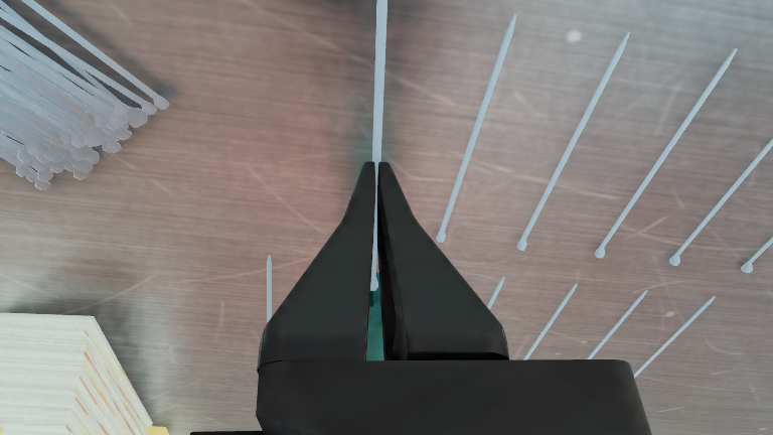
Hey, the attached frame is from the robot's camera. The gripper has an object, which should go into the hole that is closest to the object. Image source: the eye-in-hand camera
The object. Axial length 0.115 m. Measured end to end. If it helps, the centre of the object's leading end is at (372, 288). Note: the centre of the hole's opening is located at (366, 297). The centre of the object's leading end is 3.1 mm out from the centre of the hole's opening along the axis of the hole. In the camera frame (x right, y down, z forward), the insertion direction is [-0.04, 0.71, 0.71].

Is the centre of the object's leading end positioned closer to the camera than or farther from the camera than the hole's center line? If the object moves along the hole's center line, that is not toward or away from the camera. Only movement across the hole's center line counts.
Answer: Farther

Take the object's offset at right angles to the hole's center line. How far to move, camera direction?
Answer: 1.6 mm toward the camera.

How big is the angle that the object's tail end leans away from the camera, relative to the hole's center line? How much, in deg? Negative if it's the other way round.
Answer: 4

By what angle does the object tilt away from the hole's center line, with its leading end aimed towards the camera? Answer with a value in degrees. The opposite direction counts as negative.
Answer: 4

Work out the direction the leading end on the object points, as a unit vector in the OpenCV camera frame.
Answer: [-0.04, 0.76, 0.65]

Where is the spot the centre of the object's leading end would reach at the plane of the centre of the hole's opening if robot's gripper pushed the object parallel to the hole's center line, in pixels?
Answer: (371, 293)
